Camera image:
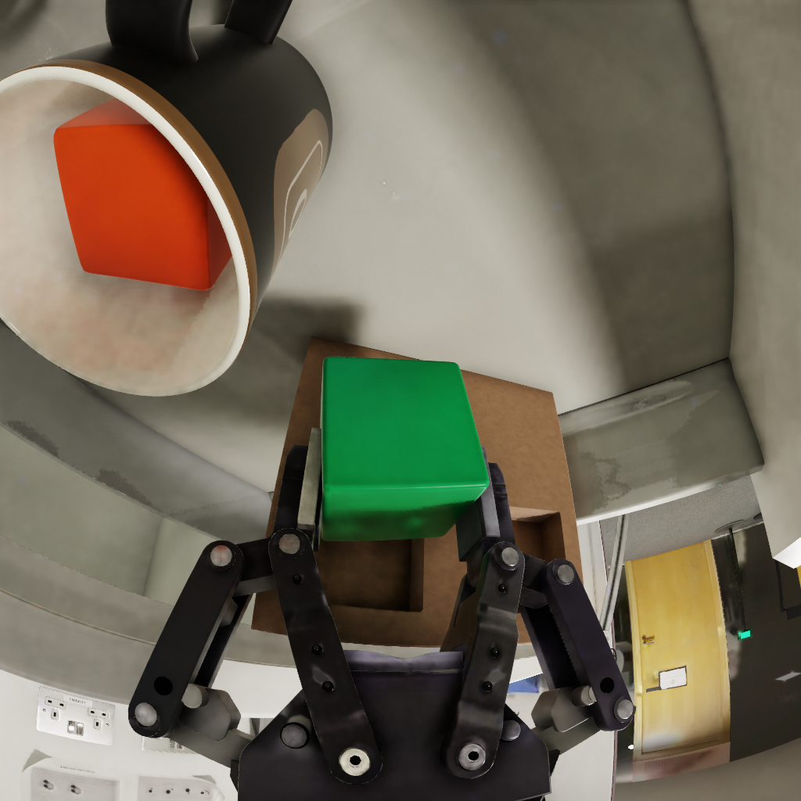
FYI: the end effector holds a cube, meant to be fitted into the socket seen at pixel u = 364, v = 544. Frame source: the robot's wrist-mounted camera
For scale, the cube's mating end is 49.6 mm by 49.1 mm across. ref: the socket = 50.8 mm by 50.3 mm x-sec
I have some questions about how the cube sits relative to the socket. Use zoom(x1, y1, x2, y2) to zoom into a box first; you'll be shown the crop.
zoom(190, 290, 610, 710)
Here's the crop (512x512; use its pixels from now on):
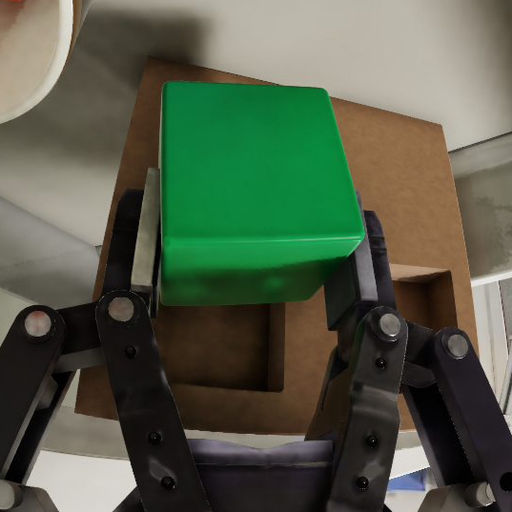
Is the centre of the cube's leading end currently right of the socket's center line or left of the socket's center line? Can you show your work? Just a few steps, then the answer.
Leading end at (230, 236), socket at (212, 310)
Gap along the axis ≈ 4.2 mm
Pushed straight in, it lands at (227, 241)
Its miss has a component of 13.2 px right
Scale that way ≈ 2.93 px/mm
Offset = 13.2 / 2.93 = 4.5 mm
Final answer: Right
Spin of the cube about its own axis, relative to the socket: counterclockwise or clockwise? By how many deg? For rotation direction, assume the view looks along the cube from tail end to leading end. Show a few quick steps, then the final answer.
Across its leading end, its midline runs from (158, 236) to (299, 234)
Matched to the socket, that would run from (158, 227) to (300, 244)
So it's rolled about 9° counterclockwise
Final answer: 9° counterclockwise
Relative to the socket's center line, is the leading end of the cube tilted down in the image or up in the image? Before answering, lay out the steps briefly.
Leading end at (230, 236)
30 mm back along its center line: (244, 192)
If it were straight, that would be at (254, 197)
The difference has a component of 3.9 px up in the image
At about 3.06 px/mm, that's 3.9 / 3.06 = 1.3 mm
Its tail end leans asin(1.3 / 30) = 2° that way, so its leading end points down in the image
Final answer: Down
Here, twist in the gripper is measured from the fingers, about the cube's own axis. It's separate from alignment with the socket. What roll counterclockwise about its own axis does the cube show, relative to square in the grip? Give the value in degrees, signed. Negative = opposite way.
7
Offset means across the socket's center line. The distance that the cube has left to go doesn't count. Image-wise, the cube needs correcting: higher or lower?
Lower
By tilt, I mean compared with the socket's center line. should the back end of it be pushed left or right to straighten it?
right
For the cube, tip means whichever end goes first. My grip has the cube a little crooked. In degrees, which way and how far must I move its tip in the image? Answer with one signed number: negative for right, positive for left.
6°
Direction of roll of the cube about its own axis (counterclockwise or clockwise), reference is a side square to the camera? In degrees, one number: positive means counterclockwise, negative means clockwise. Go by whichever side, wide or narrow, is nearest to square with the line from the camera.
21
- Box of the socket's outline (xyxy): [124, 227, 287, 392]
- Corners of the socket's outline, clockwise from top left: (146, 227), (287, 250), (283, 392), (124, 375)
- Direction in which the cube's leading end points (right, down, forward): [-0.18, 0.60, 0.78]
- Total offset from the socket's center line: 25.8 mm
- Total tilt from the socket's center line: 6°
